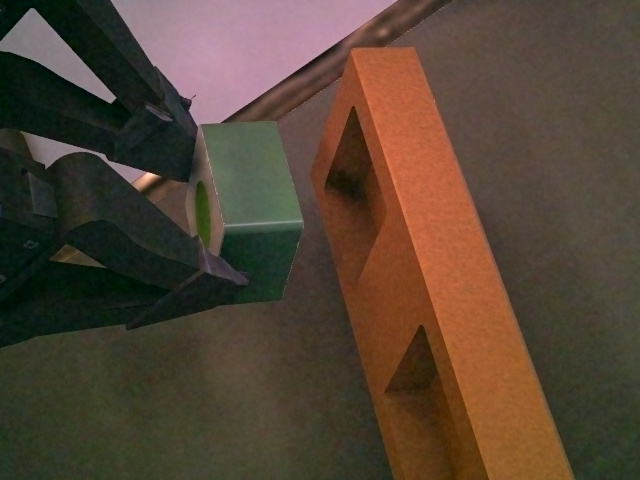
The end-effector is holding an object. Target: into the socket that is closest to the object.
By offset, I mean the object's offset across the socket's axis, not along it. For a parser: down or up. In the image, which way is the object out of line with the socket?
down
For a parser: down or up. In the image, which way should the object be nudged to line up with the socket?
up
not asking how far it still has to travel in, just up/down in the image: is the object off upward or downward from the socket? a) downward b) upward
a
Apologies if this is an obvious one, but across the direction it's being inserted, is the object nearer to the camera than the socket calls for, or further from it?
further
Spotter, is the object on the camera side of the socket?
No
